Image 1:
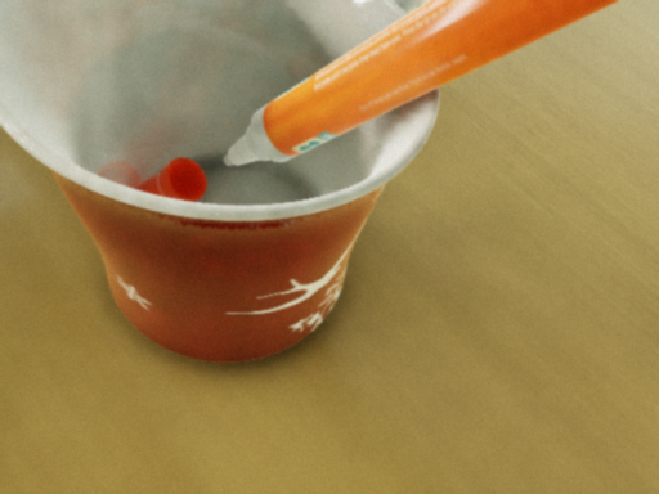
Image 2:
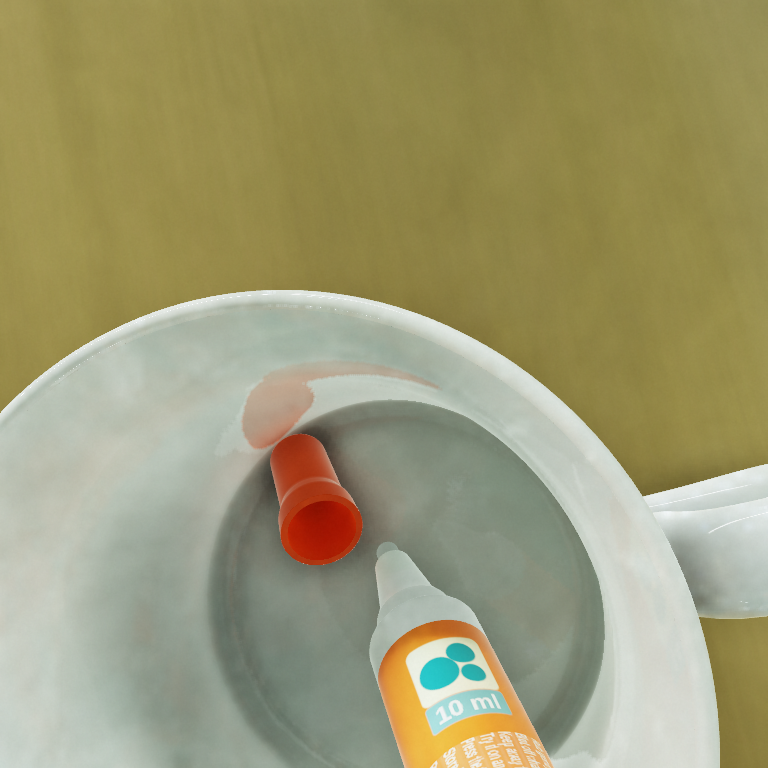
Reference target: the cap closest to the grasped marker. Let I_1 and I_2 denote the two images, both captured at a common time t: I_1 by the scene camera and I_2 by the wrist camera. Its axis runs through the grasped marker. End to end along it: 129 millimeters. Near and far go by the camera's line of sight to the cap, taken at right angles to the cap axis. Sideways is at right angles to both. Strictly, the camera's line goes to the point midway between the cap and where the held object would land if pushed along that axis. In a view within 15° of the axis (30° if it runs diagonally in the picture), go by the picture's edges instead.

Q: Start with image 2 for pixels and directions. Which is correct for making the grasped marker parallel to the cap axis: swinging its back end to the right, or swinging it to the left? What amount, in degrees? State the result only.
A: right, 1 degree
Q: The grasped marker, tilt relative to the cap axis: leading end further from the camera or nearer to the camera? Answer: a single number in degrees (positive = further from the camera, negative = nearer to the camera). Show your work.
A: If it were straight, the grasped marker would be seen about 38° from end-on
It's seen about 36° from end-on
Its back end leans 38 - 36 = 2° nearer to the camera, so its leading end points further from the camera
=> 2
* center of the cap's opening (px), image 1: [187, 179]
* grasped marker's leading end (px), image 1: [226, 161]
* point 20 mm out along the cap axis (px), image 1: [221, 163]
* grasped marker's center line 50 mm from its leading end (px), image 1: [335, 100]
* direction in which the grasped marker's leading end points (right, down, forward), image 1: [-0.73, 0.17, 0.66]
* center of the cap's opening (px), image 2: [322, 530]
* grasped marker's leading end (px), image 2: [385, 548]
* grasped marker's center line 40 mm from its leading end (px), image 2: [457, 720]
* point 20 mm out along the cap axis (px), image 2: [345, 599]
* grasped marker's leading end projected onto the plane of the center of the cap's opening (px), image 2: [369, 512]
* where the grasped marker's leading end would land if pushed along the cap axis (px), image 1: [207, 170]
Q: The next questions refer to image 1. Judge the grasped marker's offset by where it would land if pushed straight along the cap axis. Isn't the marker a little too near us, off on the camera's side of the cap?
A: No
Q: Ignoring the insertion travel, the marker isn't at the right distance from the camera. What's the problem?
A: It's too far from the camera.
